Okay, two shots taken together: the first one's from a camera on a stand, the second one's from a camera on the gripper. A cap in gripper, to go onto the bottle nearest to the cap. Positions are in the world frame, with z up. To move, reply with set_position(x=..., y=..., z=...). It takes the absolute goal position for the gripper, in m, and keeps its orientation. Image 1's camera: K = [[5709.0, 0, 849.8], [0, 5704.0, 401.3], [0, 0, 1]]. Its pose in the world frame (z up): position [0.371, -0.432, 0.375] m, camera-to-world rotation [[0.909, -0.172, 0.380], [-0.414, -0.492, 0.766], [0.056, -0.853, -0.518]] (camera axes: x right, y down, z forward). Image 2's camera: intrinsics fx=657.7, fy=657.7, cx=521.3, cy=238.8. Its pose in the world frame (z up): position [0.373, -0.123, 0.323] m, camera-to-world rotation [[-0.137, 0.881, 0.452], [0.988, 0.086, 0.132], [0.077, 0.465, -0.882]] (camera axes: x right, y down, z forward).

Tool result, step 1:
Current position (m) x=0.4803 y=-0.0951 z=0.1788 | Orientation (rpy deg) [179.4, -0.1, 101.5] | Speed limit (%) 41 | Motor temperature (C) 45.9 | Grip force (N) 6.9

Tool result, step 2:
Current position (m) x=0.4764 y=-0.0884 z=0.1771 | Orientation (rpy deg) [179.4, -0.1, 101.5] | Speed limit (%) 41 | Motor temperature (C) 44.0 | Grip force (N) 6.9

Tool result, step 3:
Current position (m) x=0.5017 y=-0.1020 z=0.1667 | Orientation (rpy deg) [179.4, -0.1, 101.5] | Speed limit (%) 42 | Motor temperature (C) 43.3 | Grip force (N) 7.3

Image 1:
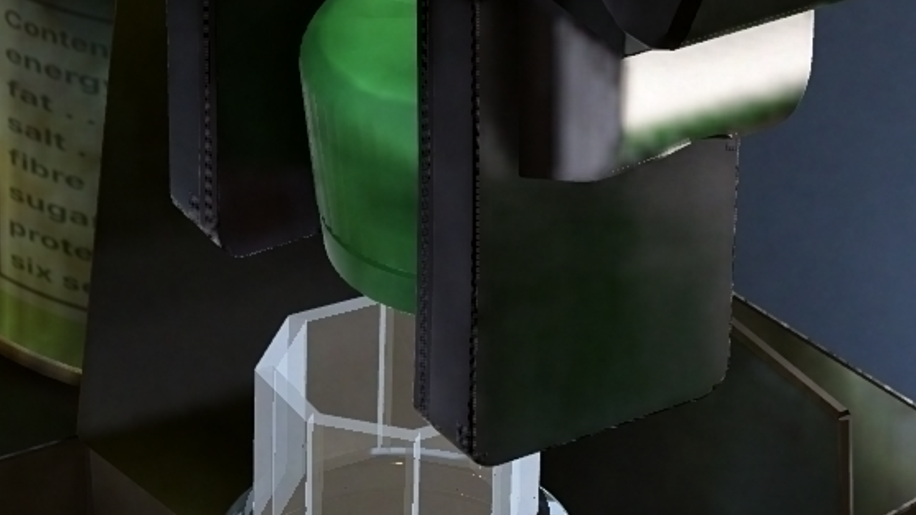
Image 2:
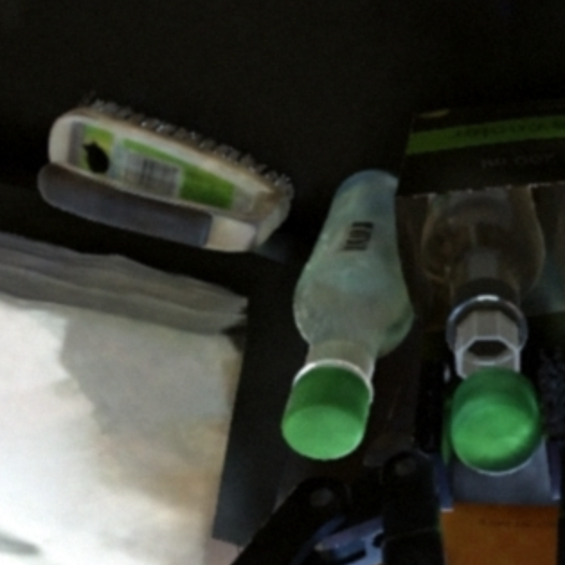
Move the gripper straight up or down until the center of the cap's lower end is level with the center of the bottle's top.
set_position(x=0.5017, y=-0.1020, z=0.1581)
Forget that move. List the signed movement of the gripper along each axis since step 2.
x=0.0253 y=-0.0136 z=-0.0104
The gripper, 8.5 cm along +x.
set_position(x=0.5867, y=-0.1020, z=0.1667)
